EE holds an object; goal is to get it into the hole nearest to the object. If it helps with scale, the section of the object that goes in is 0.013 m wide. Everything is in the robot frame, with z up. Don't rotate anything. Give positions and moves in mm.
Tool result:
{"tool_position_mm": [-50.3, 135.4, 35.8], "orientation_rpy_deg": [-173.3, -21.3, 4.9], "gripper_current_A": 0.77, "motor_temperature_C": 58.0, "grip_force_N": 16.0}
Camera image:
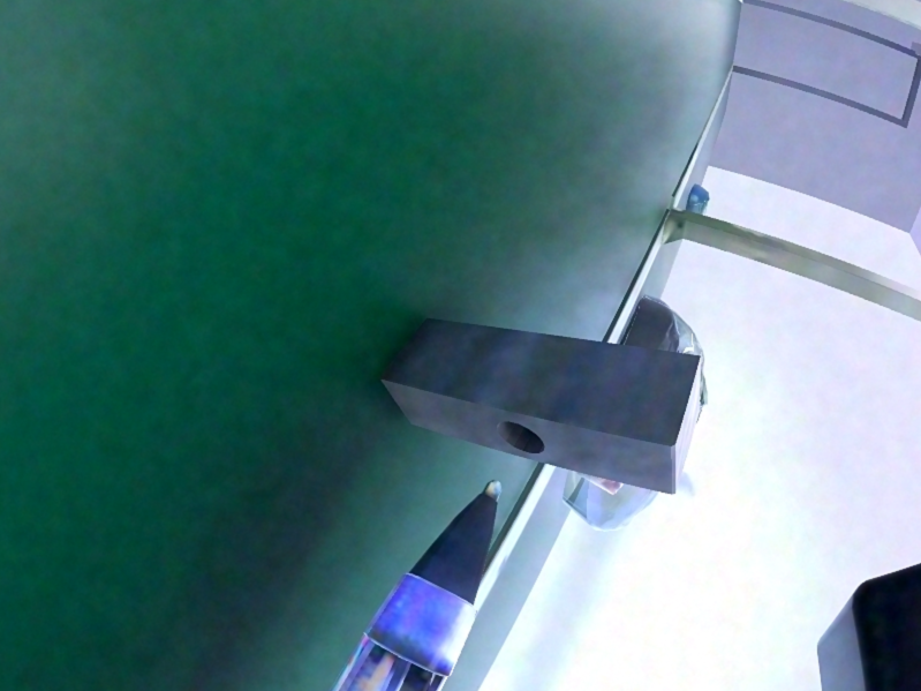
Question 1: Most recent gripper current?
0.77 A

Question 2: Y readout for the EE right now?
135.4
